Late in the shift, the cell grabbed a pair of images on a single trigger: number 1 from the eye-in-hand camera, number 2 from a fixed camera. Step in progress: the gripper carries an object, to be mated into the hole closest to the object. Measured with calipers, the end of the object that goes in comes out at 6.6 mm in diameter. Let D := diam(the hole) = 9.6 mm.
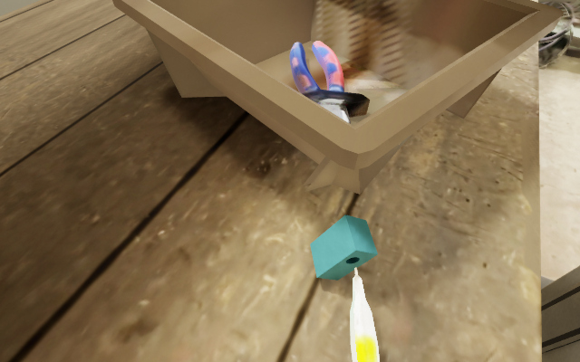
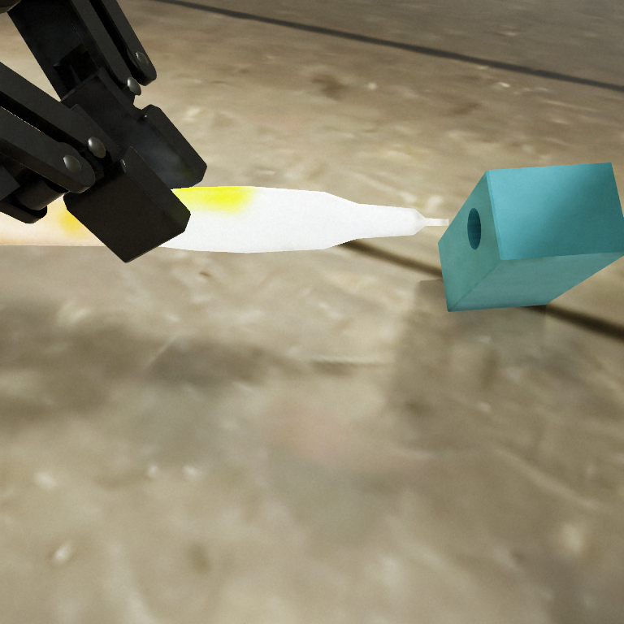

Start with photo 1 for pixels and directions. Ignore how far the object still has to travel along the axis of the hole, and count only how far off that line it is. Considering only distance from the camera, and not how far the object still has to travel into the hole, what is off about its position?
It is too close to the camera
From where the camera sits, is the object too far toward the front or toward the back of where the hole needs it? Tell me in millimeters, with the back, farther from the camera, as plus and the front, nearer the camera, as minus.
-2 mm
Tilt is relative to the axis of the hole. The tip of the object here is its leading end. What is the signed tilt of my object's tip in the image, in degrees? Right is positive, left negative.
9°
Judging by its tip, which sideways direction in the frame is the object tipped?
Right
